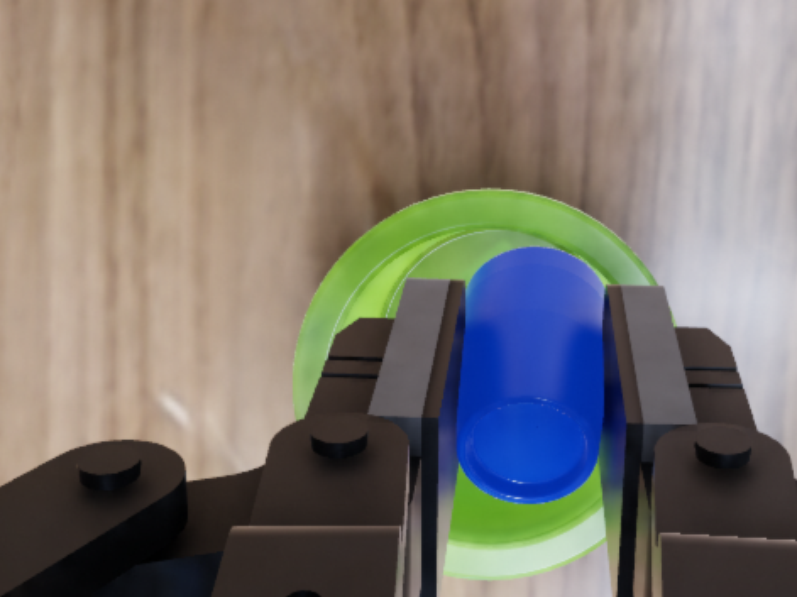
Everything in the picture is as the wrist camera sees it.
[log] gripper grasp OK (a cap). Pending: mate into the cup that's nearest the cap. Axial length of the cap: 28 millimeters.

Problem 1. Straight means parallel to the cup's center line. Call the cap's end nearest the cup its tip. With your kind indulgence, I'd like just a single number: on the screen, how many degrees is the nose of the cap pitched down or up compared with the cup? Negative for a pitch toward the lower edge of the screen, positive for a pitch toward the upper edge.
+27°
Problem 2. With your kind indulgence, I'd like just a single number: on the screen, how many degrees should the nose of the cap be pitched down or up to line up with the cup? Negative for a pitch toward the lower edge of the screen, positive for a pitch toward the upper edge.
-27°
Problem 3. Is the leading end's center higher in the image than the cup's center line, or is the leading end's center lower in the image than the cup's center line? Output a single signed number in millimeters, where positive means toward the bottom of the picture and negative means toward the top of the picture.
-11.3
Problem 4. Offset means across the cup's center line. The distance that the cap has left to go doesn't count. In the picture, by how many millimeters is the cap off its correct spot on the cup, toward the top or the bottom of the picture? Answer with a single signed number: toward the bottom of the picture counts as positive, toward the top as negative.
-11.3 mm
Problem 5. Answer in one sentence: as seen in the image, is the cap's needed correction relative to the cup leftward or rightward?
Its needed correction is leftward.
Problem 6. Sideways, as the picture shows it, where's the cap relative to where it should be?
Too far right
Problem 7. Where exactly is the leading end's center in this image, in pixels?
(536,306)
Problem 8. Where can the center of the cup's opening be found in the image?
(489,387)
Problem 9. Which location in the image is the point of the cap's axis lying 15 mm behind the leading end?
(531,379)
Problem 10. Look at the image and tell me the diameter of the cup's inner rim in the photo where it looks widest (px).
320
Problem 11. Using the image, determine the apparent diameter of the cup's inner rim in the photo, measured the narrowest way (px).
314
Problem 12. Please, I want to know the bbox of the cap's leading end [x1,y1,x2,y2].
[463, 245, 608, 364]
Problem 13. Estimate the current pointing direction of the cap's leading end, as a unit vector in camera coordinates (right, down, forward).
[0.01, -0.50, 0.87]
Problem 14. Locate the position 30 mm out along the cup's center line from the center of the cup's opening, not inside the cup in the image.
(477,440)
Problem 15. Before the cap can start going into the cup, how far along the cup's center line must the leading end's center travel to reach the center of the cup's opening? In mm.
Unclear from nearly end-on: roughly 2 to 22 mm. A look from the side would help.
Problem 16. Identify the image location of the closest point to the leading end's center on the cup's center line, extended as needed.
(487,394)
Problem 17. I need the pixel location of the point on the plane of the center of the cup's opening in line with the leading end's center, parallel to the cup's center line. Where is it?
(536,300)
